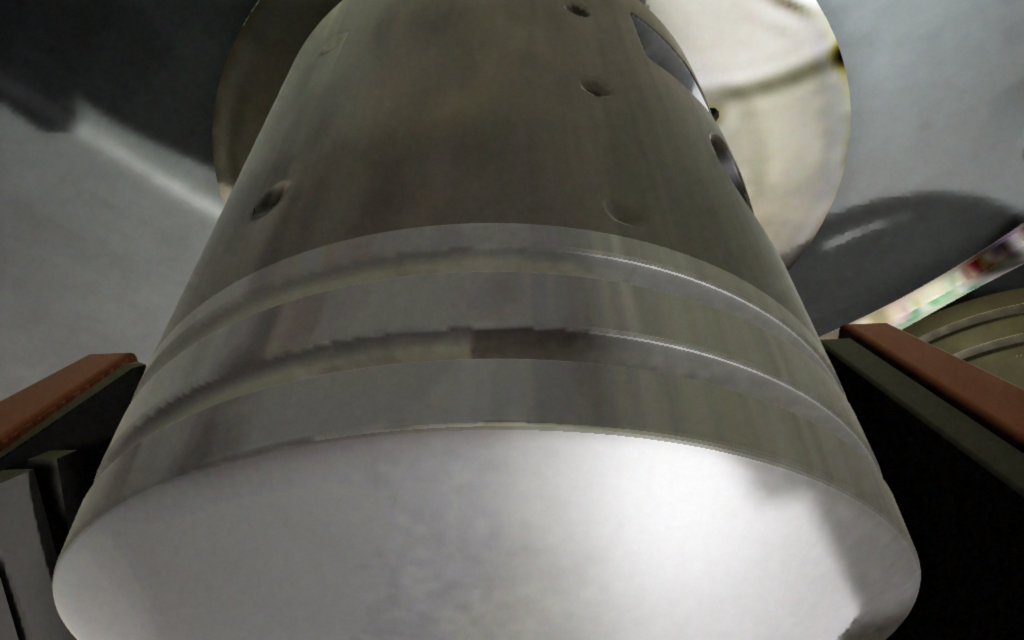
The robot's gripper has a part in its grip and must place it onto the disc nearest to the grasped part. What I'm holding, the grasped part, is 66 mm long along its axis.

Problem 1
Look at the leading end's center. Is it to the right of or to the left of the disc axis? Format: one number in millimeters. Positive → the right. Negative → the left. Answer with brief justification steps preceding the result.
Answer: Leading end at (494, 178), disc at (530, 218)
Gap along the axis ≈ 8.3 mm
Pushed straight on, it lands at (493, 141)
Its miss has a component of 34.1 px to the left
Scale that way ≈ 6.51 px/mm
Offset = 34.1 / 6.51 = 5.2 mm
Answer: -5.2
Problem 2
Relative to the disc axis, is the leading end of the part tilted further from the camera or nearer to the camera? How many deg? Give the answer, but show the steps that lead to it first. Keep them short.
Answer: If it were straight, the part would be seen about 39° from end-on
It's seen about 34° from end-on
Its rear end leans 39 - 34 = 5° nearer to the camera, so its leading end points further from the camera
Answer: 5° further
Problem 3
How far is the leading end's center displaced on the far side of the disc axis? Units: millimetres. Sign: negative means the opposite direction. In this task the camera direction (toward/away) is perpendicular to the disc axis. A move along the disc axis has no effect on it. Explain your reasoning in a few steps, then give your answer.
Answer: Leading end at (494, 178), disc at (530, 218)
Gap along the axis ≈ 8.3 mm
Pushed straight on, it lands at (493, 141)
Its miss has a component of 77.6 px nearer to the camera
Scale that way ≈ 5.17 px/mm
Offset = 77.6 / 5.17 = 15.0 mm
Answer: -15.0
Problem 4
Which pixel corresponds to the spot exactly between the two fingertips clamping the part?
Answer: (493, 472)
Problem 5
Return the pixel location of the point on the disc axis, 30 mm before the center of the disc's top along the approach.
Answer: (539, 370)
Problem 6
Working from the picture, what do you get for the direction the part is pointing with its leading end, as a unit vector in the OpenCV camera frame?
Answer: [-0.02, -0.72, 0.69]
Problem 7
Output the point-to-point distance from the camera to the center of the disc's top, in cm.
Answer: 10.7 cm
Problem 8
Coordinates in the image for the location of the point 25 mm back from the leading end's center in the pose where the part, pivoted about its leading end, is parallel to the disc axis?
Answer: (494, 320)
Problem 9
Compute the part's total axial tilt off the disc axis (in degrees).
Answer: 5
